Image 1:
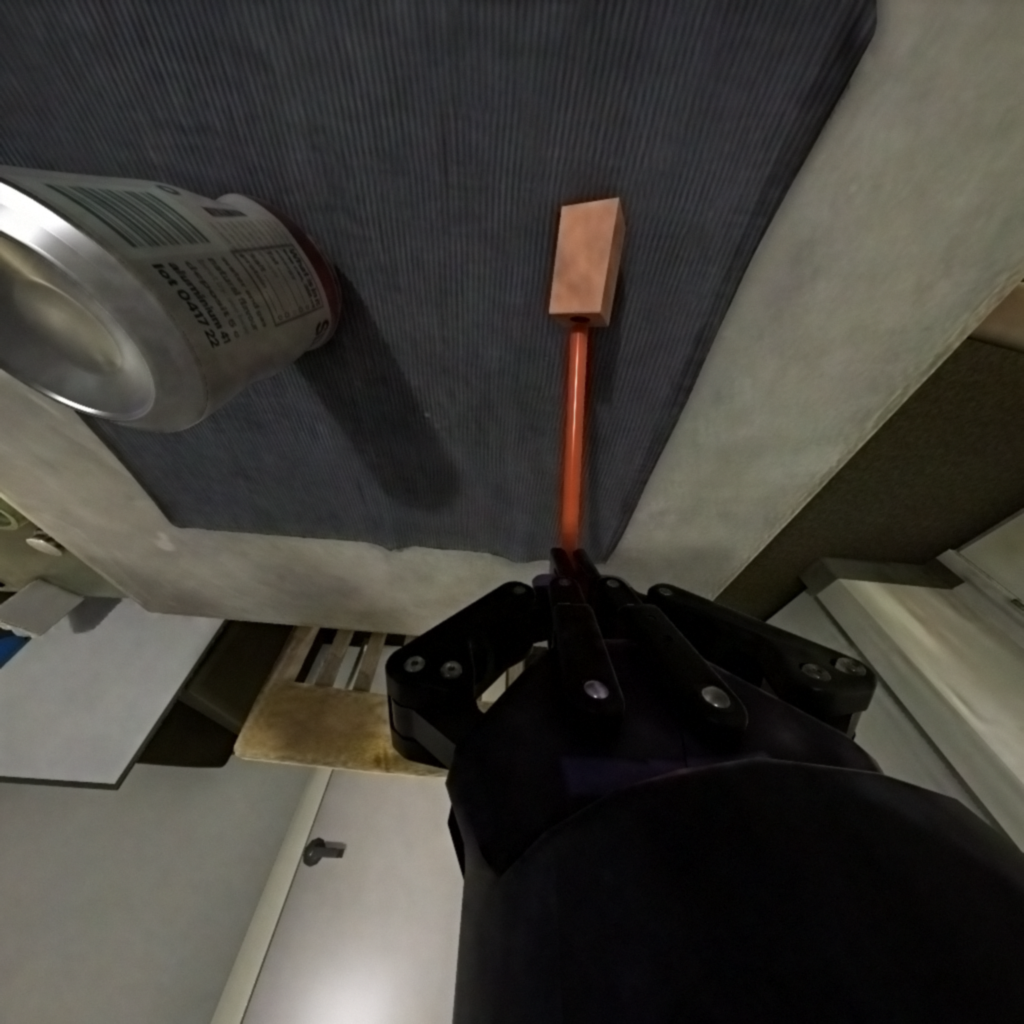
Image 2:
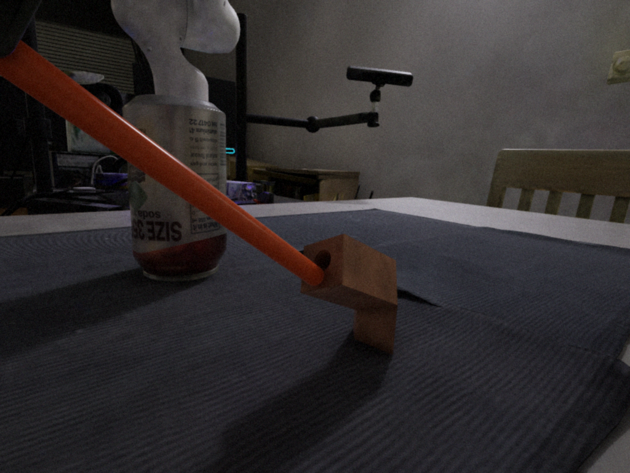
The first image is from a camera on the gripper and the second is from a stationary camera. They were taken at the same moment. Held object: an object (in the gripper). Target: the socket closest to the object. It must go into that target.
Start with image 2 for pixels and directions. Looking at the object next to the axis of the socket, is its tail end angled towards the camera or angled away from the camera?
towards
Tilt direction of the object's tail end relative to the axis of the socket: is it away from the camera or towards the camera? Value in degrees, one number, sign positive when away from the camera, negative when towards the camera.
-5
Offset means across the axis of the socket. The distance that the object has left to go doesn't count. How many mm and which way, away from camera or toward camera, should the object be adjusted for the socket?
1.4 mm away from the camera.
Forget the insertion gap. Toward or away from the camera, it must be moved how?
Away from the camera
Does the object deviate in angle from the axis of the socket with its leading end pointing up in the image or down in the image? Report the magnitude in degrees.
down, 11°
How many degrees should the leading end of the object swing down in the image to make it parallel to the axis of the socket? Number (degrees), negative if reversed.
-11
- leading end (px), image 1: (579, 327)
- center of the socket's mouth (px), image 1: (579, 319)
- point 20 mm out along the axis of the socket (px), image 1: (572, 366)
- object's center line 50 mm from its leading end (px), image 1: (574, 433)
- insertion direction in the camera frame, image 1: [0.10, -0.95, -0.30]
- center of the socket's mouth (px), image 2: (322, 260)
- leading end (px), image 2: (315, 276)
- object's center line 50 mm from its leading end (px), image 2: (226, 212)
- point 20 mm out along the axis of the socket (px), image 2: (286, 245)
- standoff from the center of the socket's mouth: 1.3 mm
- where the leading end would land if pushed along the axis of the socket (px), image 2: (318, 277)
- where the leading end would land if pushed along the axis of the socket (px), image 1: (579, 324)
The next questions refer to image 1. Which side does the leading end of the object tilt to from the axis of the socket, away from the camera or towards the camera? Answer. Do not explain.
away
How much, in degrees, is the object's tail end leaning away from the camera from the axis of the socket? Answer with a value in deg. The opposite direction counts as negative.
-10
